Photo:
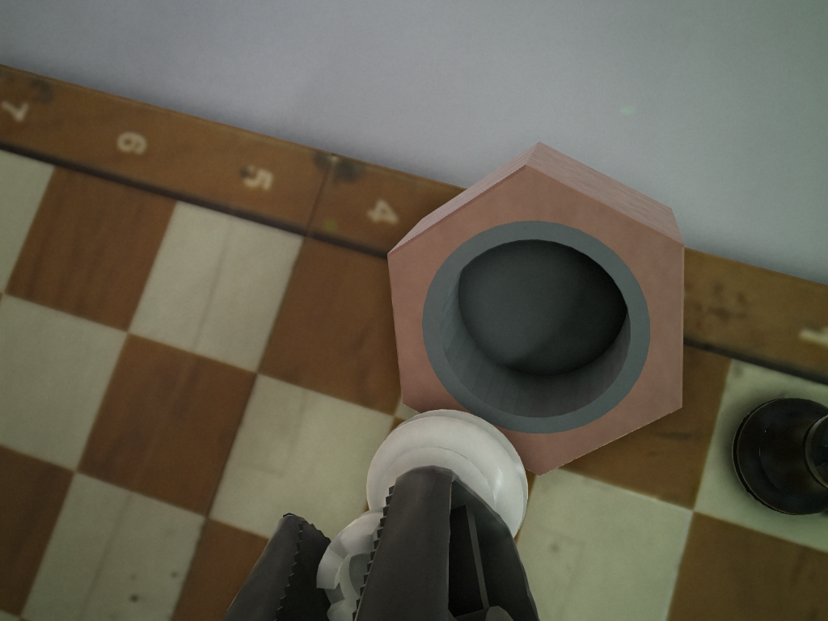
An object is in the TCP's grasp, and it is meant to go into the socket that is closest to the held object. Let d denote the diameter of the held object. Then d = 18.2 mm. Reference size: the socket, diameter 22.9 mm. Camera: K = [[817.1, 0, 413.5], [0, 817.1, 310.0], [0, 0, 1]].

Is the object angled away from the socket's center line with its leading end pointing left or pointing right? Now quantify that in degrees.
7° right
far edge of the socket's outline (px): (507, 413)
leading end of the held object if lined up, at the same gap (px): (523, 368)
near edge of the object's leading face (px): (474, 412)
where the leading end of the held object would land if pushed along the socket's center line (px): (467, 437)
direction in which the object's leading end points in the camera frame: [0.30, -0.15, 0.94]
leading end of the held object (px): (451, 483)
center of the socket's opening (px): (532, 331)
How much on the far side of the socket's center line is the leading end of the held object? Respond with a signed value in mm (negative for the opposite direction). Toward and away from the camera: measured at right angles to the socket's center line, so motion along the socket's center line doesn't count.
16.5
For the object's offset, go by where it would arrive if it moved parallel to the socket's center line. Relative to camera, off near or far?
Far
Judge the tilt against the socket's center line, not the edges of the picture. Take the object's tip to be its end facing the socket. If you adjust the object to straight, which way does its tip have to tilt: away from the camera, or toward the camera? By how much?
Toward the camera, 8 degrees
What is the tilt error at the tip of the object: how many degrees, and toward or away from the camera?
8° away from the camera
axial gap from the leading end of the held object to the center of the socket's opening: 11.7 mm
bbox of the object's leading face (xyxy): [377, 407, 529, 557]
